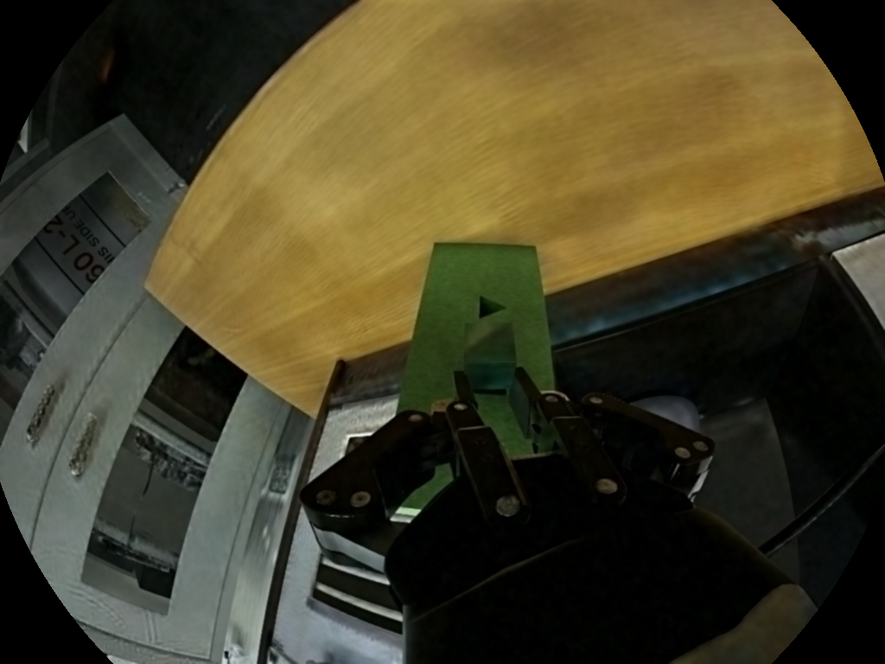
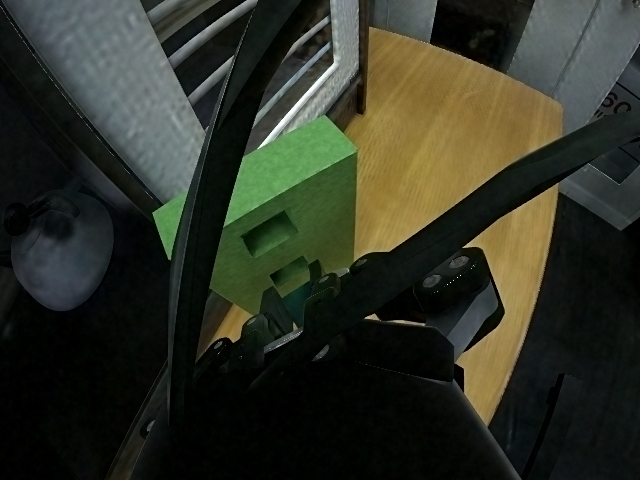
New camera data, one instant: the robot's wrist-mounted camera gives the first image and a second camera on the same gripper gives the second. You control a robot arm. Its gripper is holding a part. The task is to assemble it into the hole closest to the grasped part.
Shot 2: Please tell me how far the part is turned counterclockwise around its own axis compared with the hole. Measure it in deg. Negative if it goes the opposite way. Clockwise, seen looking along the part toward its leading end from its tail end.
4

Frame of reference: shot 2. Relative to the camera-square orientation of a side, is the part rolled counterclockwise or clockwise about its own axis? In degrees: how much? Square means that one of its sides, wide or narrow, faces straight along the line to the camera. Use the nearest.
Counterclockwise, 3 degrees

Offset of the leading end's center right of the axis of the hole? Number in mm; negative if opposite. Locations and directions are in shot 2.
-0.1

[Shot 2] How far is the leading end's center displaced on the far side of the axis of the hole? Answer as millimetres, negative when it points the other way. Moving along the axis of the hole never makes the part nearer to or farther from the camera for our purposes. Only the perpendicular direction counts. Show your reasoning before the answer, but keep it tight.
Shot 2: leading end at (302, 291), hole at (290, 271)
Shot 1: leading end at (487, 369), hole at (486, 374)
Let g be the gap along the axis, d the offset away from shot 2's camera, and s the offset to the right in shot 2
s ≈ -0.1 mm
In shot 2 it looks 14.2 mm out along the axis: 0.94 g + 0.35 d = 14.2
In shot 1 it looks 2.6 mm out along the axis: 0.54 g + 0.84 d - 0.04 s = 2.6
Solving: g = 18.3 mm, d = -8.7 mm
So: -8.7

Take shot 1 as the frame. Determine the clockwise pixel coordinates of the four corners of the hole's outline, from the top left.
(465, 355), (508, 357), (508, 395), (462, 392)

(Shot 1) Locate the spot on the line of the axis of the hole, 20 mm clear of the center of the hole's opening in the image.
(487, 355)

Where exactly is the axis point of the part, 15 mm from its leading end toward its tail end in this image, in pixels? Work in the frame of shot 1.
(488, 353)

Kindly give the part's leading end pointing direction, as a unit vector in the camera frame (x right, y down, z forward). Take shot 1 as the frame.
[0.07, 0.65, 0.76]

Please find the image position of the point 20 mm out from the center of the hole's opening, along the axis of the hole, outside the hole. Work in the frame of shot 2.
(306, 297)

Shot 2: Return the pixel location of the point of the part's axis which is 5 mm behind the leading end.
(306, 298)

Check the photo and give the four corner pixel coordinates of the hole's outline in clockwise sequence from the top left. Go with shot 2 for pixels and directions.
(267, 276), (305, 253), (310, 267), (276, 288)

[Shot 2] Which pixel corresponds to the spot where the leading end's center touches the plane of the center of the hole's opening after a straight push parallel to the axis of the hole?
(287, 267)

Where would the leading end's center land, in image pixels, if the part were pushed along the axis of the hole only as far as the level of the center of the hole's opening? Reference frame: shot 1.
(486, 386)
